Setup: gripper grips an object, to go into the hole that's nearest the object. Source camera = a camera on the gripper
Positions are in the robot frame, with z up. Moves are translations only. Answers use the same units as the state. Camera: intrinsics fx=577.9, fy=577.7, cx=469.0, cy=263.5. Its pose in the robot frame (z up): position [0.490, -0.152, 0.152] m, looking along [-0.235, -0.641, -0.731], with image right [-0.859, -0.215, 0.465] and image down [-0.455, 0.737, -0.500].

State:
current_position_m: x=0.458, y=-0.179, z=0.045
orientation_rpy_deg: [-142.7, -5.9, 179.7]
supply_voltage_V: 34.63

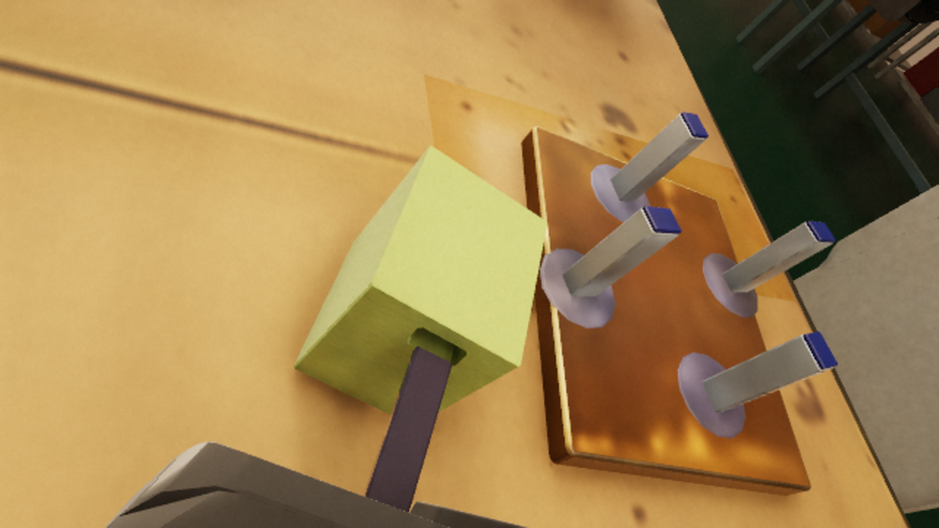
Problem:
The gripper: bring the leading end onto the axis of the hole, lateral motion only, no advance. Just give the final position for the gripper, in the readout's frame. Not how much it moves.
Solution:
x=0.457, y=-0.179, z=0.043
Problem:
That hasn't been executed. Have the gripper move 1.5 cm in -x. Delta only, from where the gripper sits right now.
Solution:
x=-0.015, y=0.000, z=0.000
